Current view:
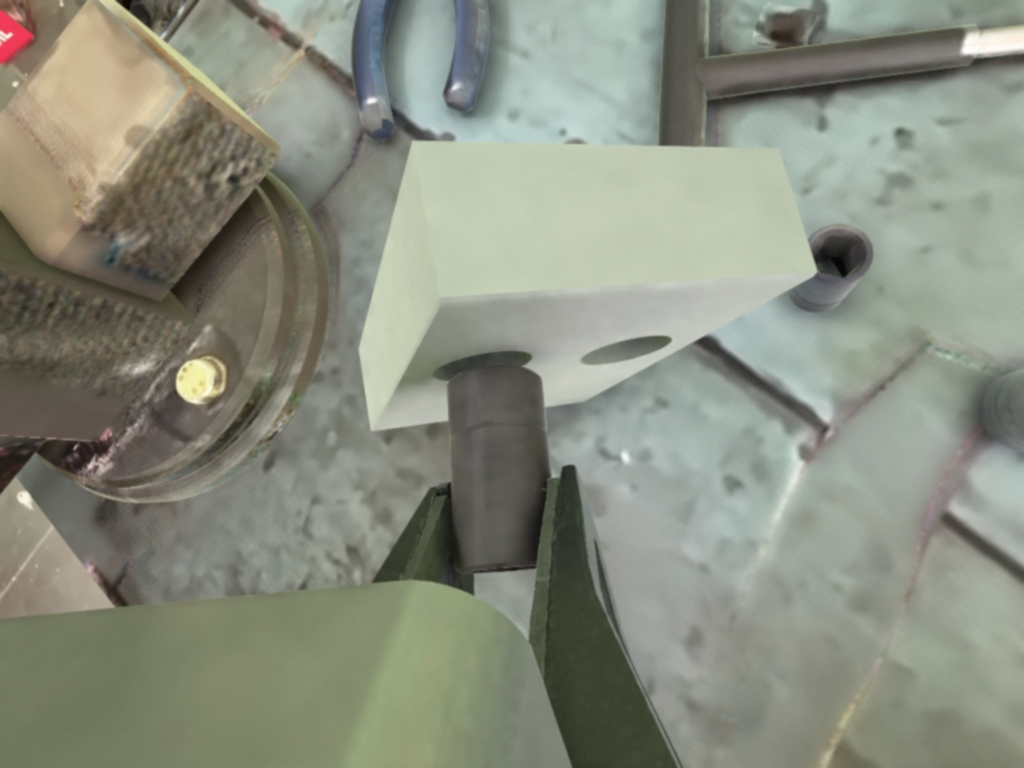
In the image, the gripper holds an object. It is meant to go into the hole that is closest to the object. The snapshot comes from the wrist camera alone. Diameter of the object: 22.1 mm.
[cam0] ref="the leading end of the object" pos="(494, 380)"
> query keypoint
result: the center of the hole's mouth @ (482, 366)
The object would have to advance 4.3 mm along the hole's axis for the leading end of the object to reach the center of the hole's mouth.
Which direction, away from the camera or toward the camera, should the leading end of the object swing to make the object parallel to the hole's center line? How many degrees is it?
8 degrees toward
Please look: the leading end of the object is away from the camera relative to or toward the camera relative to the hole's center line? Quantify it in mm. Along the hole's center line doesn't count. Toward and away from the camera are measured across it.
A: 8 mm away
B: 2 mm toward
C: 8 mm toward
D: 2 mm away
B
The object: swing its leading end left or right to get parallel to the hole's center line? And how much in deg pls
7 degrees left
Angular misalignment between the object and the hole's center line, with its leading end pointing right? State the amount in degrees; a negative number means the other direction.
7
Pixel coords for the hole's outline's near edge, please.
(480, 354)
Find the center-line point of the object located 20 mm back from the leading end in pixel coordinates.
(500, 464)
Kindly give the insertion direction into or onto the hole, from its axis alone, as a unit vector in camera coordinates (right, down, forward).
[-0.19, -0.96, 0.20]
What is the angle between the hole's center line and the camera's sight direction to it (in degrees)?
76
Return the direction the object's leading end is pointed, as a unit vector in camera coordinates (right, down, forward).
[-0.08, -0.94, 0.33]
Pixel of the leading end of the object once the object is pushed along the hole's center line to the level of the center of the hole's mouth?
(491, 362)
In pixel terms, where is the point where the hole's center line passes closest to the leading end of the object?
(486, 384)
